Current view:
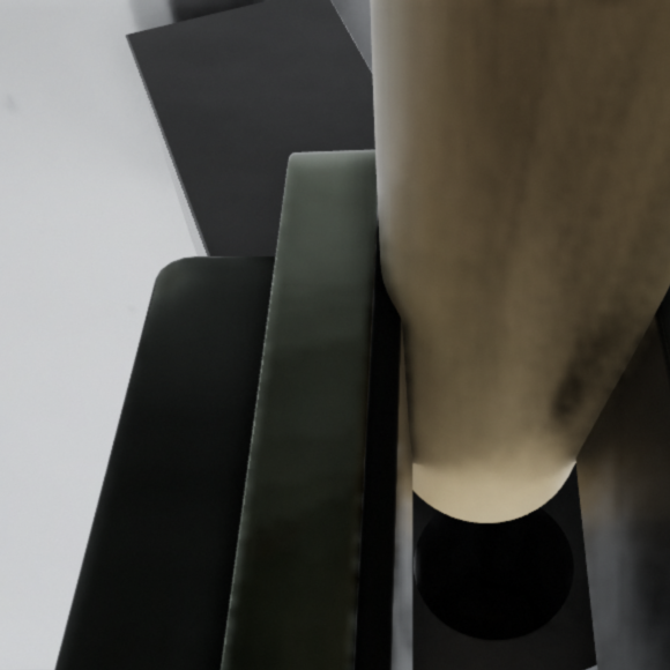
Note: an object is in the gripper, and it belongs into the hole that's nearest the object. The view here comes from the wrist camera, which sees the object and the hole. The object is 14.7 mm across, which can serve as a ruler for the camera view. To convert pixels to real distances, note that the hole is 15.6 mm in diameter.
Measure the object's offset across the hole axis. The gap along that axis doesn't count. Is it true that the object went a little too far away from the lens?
Yes
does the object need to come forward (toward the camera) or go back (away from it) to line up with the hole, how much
forward, 0.8 mm
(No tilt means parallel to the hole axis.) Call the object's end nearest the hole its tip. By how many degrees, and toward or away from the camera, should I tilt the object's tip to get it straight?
15 degrees, toward the camera.
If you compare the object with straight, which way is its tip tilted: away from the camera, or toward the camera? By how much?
Away from the camera, 15 degrees
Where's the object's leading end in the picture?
x=485, y=430
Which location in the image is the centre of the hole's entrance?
x=493, y=563
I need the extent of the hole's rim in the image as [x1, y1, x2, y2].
[414, 493, 573, 639]
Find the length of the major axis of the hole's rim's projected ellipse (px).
160 px
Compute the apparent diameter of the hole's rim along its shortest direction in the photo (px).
146 px
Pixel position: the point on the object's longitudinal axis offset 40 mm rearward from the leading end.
x=551, y=127
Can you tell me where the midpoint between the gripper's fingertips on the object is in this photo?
x=496, y=266
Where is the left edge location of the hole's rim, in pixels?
x=414, y=556
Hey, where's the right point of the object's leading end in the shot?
x=579, y=438
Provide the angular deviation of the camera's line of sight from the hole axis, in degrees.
25 degrees
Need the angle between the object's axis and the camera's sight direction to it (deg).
17 degrees
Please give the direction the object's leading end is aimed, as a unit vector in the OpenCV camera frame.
[-0.03, 0.27, 0.96]
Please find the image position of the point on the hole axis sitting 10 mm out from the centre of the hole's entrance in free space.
x=498, y=516
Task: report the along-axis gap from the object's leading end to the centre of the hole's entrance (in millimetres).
22.9 mm
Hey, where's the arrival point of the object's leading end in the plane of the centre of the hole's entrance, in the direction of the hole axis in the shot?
x=477, y=554
